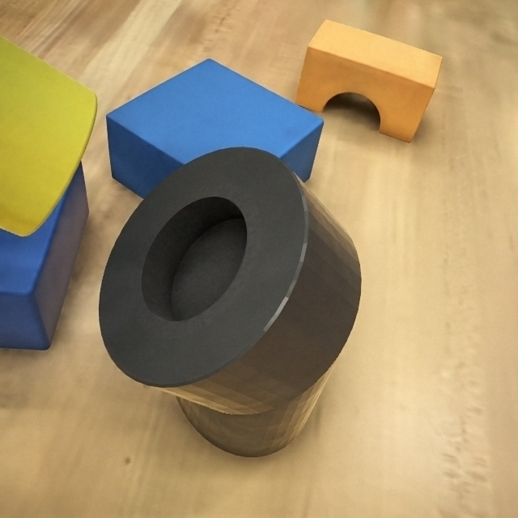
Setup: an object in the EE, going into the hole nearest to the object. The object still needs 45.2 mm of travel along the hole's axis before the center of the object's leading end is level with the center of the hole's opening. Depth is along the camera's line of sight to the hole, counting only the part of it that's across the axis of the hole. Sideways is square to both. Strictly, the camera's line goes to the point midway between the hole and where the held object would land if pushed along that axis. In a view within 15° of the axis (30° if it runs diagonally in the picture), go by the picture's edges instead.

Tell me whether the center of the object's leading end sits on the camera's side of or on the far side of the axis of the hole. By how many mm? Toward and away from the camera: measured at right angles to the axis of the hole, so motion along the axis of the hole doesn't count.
Far side, 7.4 mm

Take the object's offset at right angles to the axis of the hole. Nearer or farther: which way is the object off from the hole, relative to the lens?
Farther

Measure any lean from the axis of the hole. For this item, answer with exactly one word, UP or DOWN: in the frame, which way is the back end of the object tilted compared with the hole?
DOWN

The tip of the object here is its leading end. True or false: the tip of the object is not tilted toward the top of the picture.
False

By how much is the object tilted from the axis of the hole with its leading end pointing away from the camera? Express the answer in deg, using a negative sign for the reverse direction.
-13

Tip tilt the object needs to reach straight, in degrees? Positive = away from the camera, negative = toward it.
+13°

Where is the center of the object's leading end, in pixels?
[58, 163]

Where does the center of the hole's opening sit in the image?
[191, 256]

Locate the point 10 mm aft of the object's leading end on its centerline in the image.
[17, 143]

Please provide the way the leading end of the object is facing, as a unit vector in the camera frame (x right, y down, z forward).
[0.73, 0.37, 0.57]

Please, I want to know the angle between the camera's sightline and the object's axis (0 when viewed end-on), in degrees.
78°

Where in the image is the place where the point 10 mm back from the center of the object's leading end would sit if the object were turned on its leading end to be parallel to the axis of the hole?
[22, 139]

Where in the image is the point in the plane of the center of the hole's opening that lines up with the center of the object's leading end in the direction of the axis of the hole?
[178, 245]

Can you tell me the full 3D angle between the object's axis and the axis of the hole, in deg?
15°
